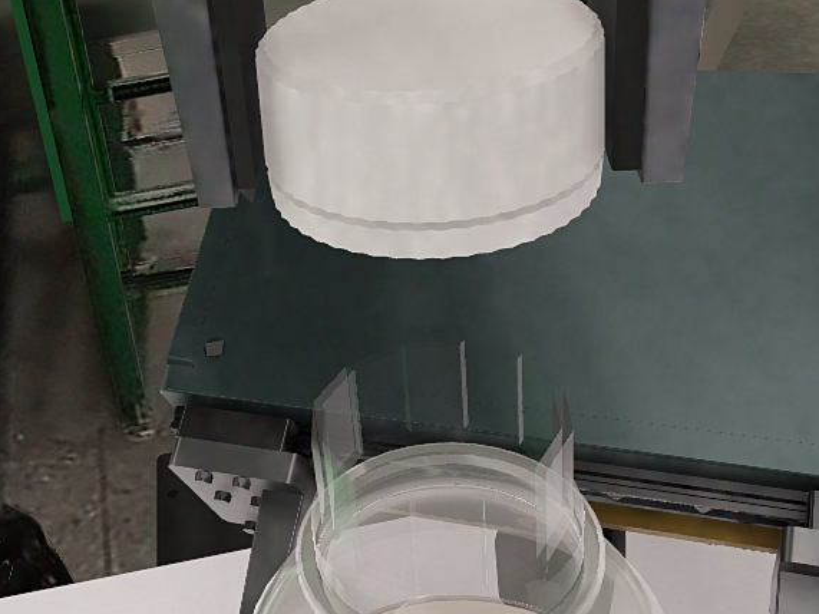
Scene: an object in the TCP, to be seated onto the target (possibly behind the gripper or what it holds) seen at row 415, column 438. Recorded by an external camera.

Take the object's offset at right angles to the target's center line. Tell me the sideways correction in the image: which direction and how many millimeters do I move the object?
Left, 1.1 mm
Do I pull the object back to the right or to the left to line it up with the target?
left
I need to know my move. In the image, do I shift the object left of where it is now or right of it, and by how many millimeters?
Left of it, 1.1 mm
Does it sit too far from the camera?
Yes.
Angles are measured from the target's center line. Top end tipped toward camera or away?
away
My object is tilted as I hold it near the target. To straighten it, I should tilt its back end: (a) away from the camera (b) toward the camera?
b
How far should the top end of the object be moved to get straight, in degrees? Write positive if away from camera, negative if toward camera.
-2°
